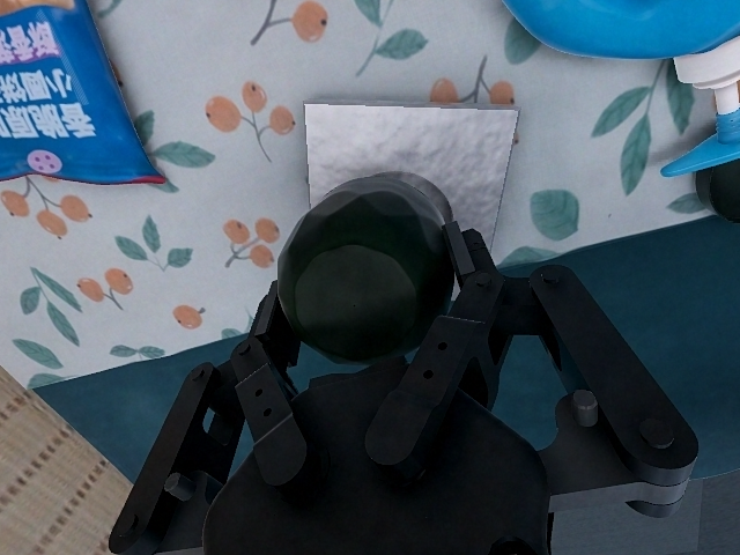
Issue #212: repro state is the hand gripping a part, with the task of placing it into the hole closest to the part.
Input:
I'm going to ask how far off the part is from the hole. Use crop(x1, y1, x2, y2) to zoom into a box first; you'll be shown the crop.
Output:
crop(200, 0, 580, 380)
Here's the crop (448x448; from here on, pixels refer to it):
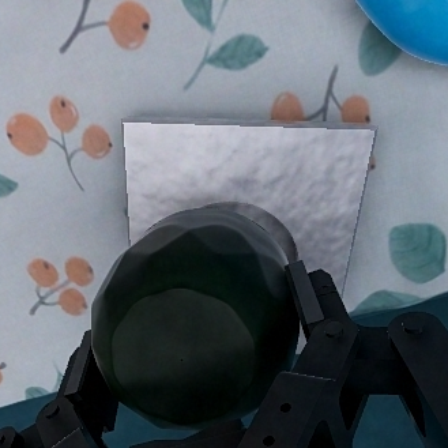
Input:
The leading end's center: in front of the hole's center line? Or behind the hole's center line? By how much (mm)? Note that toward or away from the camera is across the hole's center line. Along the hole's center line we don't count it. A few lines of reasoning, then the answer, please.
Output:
Leading end at [206, 297], hole at [228, 271]
Gap along the axis ≈ 58.0 mm
Pushed straight in, it lands at [209, 253]
Its miss has a component of 18.5 px toward the viewer
Scale that way ≈ 1.64 px/mm
Offset = 18.5 / 1.64 = 11.3 mm
Answer: in front, 11.3 mm
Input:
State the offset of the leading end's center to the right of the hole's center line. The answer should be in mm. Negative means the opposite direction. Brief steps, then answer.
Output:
Leading end at [206, 297], hole at [228, 271]
Gap along the axis ≈ 58.0 mm
Pushed straight in, it lands at [209, 253]
Its miss has a component of 19.4 px to the left
Scale that way ≈ 1.74 px/mm
Offset = 19.4 / 1.74 = 11.1 mm
Answer: -11.1
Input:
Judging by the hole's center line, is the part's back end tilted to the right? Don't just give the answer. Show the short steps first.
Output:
Leading end at [206, 297]
50 mm back along its center line: [190, 337]
If it were straight, that would be at [201, 360]
The difference has a component of 10.8 px to the left
At about 2.9 px/mm, that's 10.8 / 2.9 = 3.7 mm
Its back end leans asin(3.7 / 50) = 4° that way, so its leading end points to the right
Answer: no
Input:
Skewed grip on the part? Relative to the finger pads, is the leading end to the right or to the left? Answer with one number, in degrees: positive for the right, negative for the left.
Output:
0
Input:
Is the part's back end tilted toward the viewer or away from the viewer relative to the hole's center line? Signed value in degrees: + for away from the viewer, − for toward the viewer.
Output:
-10
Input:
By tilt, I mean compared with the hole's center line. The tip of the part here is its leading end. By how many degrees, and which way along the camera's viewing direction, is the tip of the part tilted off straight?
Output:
10° away from the camera
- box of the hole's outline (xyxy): [160, 201, 299, 331]
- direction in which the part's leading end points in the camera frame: [0.12, -0.34, 0.93]
